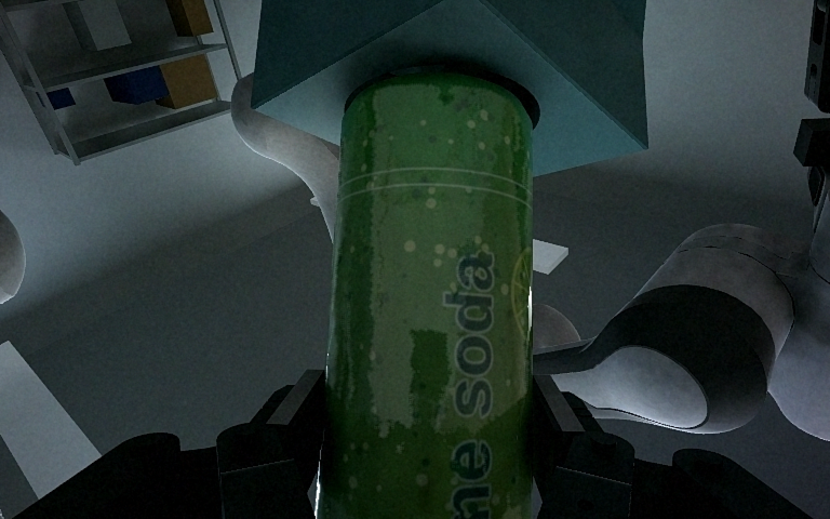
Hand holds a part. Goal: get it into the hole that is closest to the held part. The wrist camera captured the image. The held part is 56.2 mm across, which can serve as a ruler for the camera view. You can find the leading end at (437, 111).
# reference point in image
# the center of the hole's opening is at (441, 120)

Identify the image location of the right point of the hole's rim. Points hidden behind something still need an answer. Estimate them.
(538, 122)

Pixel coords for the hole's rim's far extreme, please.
(439, 158)

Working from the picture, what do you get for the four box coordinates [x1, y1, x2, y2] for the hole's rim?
[344, 65, 540, 158]

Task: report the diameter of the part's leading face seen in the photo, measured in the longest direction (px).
166 px

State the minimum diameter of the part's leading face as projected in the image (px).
77 px

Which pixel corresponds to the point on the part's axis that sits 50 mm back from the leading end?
(431, 275)

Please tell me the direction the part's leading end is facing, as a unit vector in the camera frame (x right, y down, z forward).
[0.04, -0.98, 0.18]

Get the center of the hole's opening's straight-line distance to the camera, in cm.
16.9 cm

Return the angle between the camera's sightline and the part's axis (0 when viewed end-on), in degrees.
64°

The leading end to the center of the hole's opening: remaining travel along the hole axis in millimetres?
1 mm

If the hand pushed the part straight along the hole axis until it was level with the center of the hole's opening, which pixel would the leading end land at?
(437, 108)

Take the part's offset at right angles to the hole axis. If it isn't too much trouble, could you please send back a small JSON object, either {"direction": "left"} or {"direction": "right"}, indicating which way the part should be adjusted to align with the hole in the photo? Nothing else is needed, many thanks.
{"direction": "right"}

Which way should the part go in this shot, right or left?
It should go right.

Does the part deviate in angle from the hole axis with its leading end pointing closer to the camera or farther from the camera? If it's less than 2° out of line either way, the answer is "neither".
neither

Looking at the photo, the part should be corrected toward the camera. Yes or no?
No

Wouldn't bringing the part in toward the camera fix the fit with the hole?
No

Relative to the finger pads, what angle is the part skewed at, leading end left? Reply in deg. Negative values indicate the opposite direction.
-1
